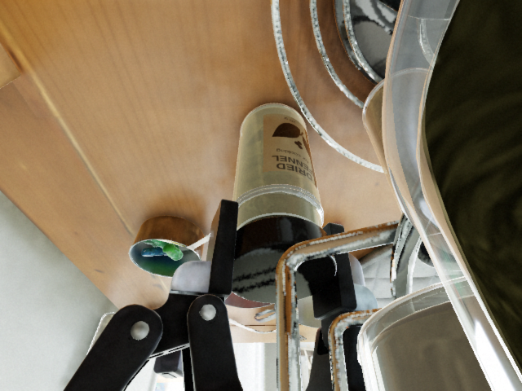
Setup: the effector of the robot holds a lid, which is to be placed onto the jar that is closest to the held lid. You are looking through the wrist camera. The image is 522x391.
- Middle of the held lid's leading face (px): [277, 251]
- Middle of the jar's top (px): [277, 243]
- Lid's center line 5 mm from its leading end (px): [278, 261]
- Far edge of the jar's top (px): [278, 267]
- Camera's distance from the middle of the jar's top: 12.4 cm
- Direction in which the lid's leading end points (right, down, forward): [-0.05, -0.69, 0.73]
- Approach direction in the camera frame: [0.01, -0.70, 0.71]
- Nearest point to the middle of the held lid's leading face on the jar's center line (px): [277, 251]
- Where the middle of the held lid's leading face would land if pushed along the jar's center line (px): [276, 243]
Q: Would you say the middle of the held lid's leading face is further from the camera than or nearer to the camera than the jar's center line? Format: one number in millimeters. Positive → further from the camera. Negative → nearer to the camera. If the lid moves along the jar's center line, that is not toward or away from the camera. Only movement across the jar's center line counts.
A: 0
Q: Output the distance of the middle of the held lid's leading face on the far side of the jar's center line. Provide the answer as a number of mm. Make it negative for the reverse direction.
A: 0
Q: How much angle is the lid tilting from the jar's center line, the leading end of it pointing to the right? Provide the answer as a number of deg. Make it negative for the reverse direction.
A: -4
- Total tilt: 4°
